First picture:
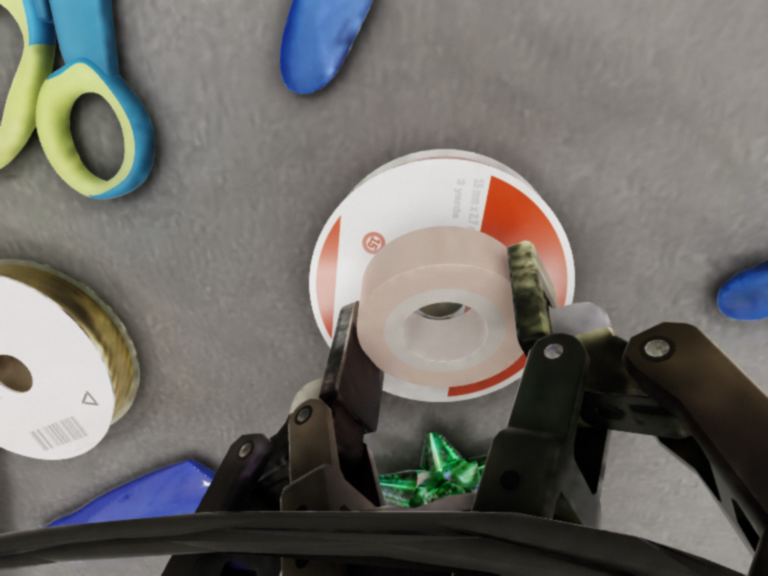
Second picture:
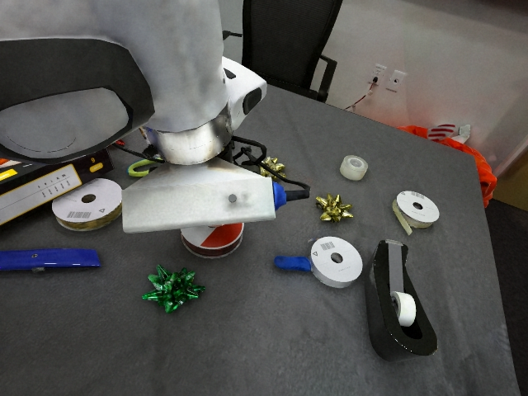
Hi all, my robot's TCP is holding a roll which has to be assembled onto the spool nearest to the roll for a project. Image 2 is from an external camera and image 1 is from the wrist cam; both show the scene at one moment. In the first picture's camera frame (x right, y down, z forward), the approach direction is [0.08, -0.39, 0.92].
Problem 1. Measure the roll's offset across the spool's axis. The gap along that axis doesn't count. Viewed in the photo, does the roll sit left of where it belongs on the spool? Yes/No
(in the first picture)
No

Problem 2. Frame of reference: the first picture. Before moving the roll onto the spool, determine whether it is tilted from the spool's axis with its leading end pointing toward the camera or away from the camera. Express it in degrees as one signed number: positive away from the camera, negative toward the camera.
-18

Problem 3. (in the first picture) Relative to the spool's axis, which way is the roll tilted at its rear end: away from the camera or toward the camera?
away

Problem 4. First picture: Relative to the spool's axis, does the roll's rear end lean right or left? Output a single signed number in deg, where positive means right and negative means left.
0

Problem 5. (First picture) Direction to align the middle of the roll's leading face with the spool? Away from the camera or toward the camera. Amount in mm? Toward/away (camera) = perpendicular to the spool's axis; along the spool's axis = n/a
away, 8.8 mm

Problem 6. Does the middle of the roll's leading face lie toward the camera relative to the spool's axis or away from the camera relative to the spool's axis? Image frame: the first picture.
toward
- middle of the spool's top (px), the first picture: [438, 293]
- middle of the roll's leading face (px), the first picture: [440, 291]
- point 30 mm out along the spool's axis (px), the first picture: [441, 332]
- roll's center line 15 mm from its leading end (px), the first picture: [443, 323]
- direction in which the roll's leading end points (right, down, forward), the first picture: [0.04, -0.66, 0.75]
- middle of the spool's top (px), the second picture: [212, 222]
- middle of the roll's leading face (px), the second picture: [215, 211]
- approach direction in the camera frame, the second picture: [-0.15, 0.69, 0.71]
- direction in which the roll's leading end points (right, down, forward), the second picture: [-0.06, 0.45, 0.89]
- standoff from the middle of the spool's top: 18.2 mm
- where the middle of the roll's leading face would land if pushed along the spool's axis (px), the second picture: [215, 218]
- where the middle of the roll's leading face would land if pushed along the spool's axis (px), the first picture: [439, 271]

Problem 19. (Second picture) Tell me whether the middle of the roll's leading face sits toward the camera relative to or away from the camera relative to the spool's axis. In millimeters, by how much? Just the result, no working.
away, 7.9 mm

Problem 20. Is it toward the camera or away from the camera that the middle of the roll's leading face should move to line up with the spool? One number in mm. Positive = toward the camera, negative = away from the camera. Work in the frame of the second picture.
7.9
